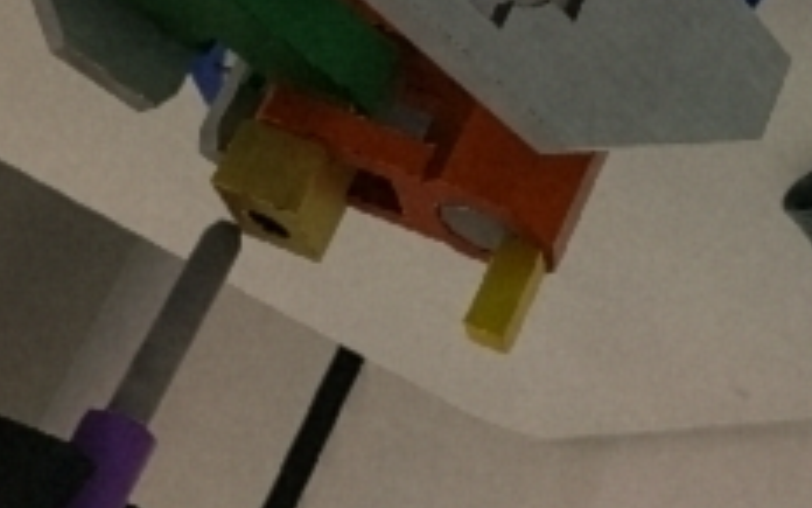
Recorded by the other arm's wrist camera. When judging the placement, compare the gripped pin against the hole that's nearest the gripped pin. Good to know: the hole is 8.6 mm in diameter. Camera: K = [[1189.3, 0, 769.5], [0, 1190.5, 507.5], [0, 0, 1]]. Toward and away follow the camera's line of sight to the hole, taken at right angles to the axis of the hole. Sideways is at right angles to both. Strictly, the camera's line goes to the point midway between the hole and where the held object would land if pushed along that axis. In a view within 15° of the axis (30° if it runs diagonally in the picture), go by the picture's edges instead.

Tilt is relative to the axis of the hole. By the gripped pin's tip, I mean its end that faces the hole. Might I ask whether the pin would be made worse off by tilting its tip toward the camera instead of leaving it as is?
No
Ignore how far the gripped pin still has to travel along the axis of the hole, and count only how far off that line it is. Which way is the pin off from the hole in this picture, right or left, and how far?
Left, 6.0 mm
